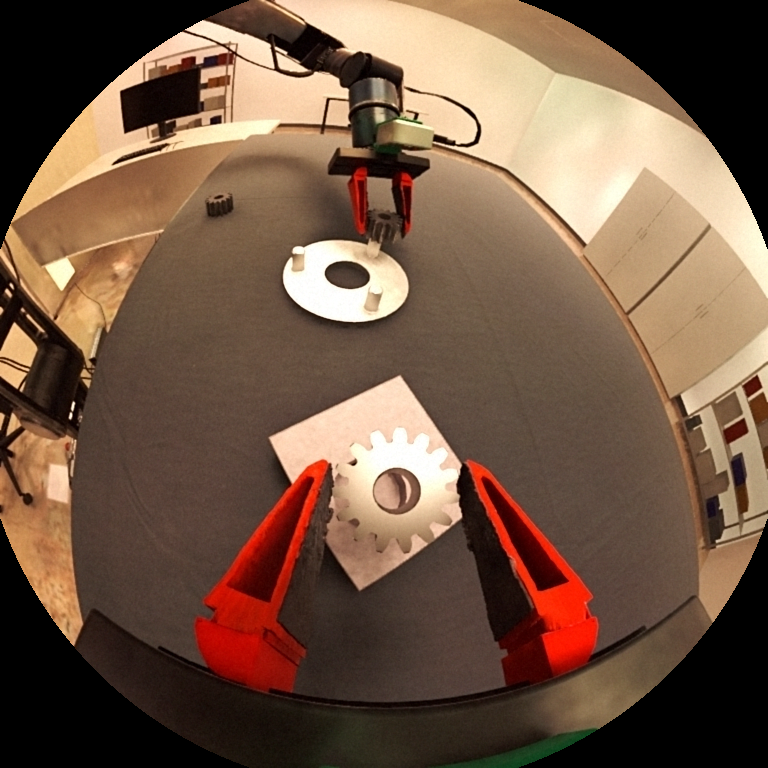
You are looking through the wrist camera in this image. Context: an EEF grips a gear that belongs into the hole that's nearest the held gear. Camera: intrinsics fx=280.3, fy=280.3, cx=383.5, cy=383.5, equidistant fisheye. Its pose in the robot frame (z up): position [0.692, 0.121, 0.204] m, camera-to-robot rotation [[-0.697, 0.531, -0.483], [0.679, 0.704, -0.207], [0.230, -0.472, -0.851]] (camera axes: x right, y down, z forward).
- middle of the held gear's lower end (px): [392, 490]
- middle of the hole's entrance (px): [370, 492]
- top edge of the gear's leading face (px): [392, 440]
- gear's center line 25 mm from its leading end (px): [397, 490]
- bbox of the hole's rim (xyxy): [332, 456, 406, 529]
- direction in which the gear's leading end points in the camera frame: [-0.03, 0.37, 0.93]
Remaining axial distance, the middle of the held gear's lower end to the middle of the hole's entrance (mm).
Unclear from nearly end-on: about 44 to 62 mm. A side view would settle it.
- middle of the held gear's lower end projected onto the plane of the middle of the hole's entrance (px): [368, 501]
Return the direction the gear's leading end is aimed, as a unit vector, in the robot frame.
[-0.23, 0.05, -0.97]
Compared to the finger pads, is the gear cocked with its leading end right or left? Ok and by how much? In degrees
left, 0.9°
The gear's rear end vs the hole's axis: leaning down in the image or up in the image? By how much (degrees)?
down, 7.1°
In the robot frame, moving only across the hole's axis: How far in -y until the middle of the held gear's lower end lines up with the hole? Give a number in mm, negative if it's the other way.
3.2
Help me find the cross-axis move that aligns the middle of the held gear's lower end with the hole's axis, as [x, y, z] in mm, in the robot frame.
[-5.0, -3.2, 0.0]
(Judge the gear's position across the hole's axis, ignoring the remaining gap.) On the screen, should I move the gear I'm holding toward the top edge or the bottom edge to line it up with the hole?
top
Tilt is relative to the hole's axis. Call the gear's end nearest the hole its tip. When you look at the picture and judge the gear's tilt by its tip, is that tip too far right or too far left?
The tip is too far right.
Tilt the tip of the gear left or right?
Left
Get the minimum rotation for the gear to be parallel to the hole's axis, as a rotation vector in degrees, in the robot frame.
[-3, -13, 0]
